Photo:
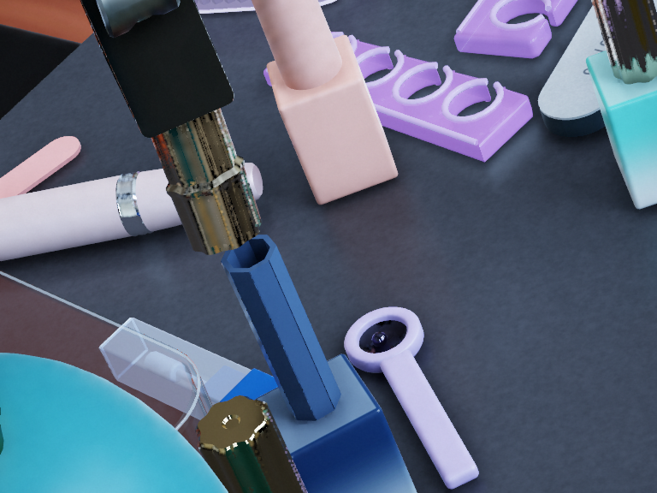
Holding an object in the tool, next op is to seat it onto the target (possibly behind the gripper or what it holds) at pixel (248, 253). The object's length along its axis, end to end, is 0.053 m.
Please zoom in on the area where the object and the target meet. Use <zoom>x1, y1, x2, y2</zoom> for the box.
<zoom>120, 40, 440, 360</zoom>
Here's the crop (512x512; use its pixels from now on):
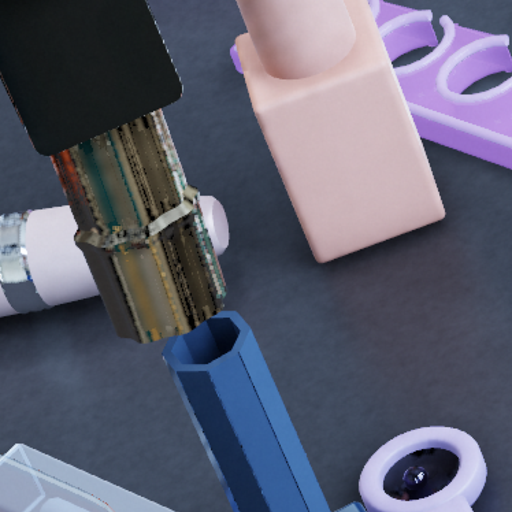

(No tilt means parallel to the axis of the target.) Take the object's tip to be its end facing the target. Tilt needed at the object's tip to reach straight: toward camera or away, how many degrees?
Away, 12.3°

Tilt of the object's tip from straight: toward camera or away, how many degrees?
Toward, 12.3°

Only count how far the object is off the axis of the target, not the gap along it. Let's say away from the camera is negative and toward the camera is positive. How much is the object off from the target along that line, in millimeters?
+3.5 mm

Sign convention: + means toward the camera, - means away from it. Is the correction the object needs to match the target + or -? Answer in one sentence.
The correction is -.

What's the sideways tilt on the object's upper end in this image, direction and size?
Right, 3.6°

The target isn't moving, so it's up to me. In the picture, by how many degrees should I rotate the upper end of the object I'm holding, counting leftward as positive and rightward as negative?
3.6°

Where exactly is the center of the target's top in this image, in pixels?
x=205, y=341

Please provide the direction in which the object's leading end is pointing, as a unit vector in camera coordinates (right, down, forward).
[0.30, 0.85, 0.42]

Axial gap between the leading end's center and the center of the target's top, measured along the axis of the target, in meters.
0.0097 m

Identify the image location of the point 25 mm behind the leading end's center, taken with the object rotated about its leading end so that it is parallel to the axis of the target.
x=111, y=178

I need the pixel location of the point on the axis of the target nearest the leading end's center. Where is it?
x=183, y=291

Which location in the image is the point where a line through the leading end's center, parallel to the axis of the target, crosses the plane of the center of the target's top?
x=194, y=362
